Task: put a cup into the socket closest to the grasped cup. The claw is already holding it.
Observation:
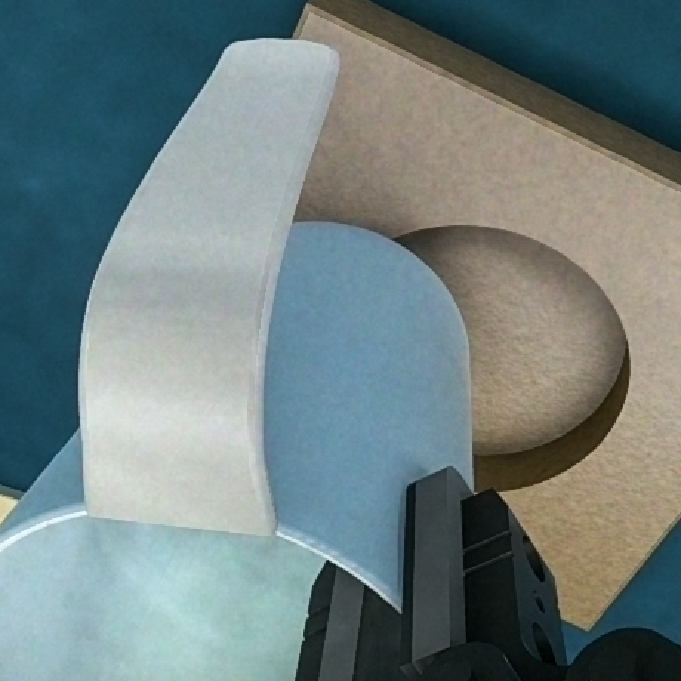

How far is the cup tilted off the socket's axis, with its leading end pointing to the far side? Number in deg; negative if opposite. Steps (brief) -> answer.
Leading end at (329, 343)
50 mm back along its center line: (280, 486)
If it were straight, that would be at (280, 489)
The difference has a component of 2.9 px to the near side
At about 4.19 px/mm, that's 2.9 / 4.19 = 0.7 mm
Its back end leans asin(0.7 / 50) = 1° that way, so its leading end points to the far side
Answer: 1
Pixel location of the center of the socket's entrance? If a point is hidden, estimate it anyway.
(467, 366)
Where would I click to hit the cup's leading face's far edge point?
(308, 452)
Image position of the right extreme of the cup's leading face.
(465, 376)
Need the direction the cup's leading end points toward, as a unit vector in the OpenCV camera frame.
[0.16, -0.41, 0.90]
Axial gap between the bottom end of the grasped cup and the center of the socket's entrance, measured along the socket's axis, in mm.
1.3 mm
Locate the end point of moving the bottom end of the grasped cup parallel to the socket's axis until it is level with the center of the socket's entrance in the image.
(330, 340)
